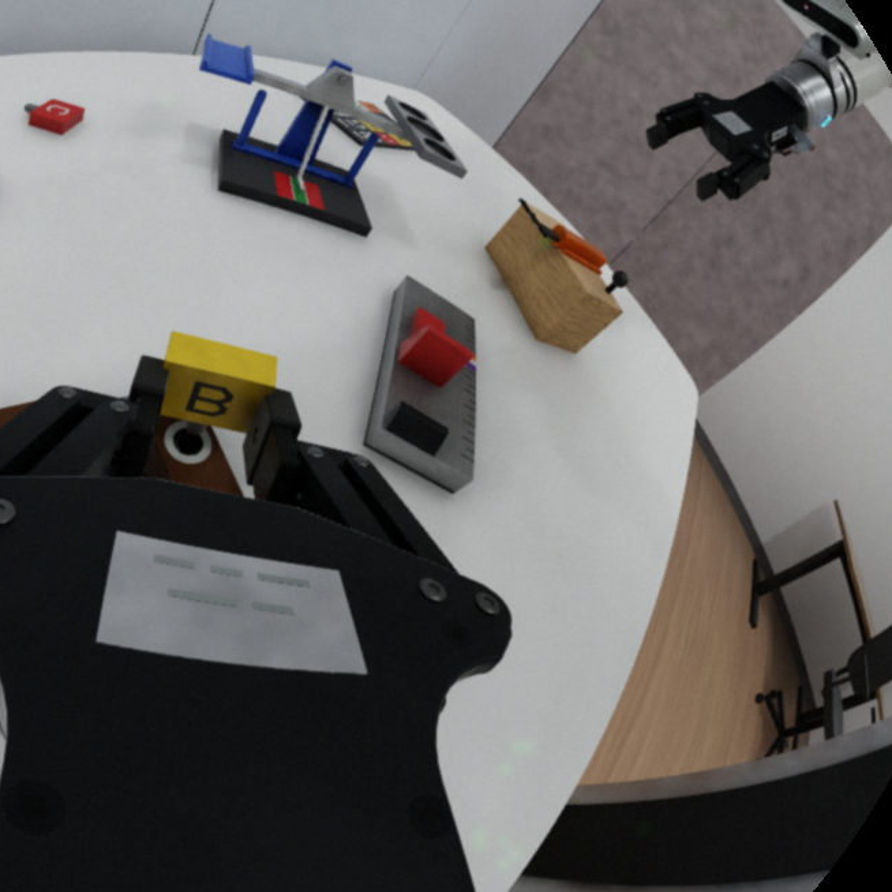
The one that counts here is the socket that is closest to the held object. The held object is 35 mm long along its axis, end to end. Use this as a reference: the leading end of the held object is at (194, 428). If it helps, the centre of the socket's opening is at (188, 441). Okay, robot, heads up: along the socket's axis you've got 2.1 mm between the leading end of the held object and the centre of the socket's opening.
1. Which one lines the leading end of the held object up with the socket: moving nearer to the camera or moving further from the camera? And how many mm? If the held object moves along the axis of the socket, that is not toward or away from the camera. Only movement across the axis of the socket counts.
Nearer, 3.6 mm
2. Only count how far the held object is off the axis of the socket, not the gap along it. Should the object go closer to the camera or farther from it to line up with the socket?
Closer
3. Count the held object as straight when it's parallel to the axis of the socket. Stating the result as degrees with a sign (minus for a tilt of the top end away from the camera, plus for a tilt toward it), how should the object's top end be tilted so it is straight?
-4°
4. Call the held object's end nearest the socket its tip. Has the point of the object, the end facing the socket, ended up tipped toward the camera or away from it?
Away from it
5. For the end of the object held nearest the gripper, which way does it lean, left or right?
left
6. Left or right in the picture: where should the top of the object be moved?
Right
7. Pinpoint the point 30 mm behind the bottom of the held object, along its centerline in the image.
(218, 370)
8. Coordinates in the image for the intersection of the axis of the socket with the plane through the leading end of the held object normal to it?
(190, 438)
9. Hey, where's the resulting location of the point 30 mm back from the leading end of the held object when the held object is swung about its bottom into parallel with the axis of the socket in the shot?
(227, 366)
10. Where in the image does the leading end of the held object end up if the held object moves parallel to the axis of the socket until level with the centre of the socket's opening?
(192, 432)
